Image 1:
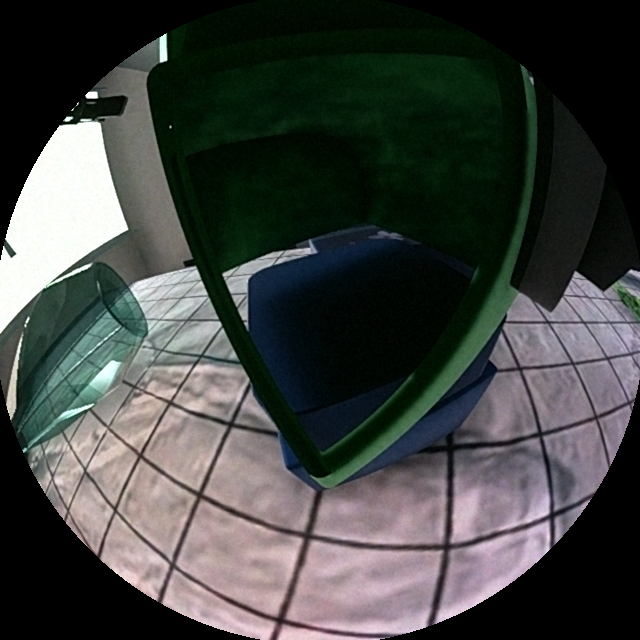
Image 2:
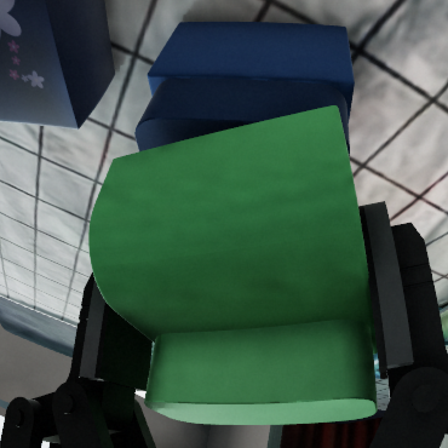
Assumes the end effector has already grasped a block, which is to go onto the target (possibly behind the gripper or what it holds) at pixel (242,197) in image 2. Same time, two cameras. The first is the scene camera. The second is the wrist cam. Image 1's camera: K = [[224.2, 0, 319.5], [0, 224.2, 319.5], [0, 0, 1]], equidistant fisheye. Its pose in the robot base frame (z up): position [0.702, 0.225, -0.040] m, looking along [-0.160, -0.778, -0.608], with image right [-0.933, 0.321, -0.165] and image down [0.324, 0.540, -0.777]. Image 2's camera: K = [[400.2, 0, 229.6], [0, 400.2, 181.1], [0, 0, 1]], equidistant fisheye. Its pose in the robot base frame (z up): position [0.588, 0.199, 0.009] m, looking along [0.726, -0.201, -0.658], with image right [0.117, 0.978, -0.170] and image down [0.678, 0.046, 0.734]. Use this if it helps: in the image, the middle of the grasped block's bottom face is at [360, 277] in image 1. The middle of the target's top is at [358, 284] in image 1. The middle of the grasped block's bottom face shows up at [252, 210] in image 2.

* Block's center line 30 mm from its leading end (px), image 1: [355, 143]
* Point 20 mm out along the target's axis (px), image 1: [350, 207]
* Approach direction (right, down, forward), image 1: [0.17, 0.78, 0.61]
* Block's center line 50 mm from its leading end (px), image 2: [241, 373]
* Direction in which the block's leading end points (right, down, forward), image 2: [0.08, -0.71, 0.70]
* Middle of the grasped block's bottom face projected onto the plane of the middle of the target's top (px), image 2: [254, 200]
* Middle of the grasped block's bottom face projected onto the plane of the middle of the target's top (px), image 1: [361, 291]
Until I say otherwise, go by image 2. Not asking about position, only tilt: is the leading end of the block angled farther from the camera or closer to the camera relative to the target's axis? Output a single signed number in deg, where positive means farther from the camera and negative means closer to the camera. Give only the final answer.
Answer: 3
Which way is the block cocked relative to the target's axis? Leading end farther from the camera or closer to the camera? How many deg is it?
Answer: Farther, 3 deg
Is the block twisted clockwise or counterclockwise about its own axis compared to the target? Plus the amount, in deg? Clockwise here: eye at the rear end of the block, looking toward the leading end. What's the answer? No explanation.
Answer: Counterclockwise, 17 deg
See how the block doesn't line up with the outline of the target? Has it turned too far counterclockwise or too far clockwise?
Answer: counterclockwise
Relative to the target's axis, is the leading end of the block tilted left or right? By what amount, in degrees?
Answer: Left, 5 deg
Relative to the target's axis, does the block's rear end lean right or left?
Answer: Right
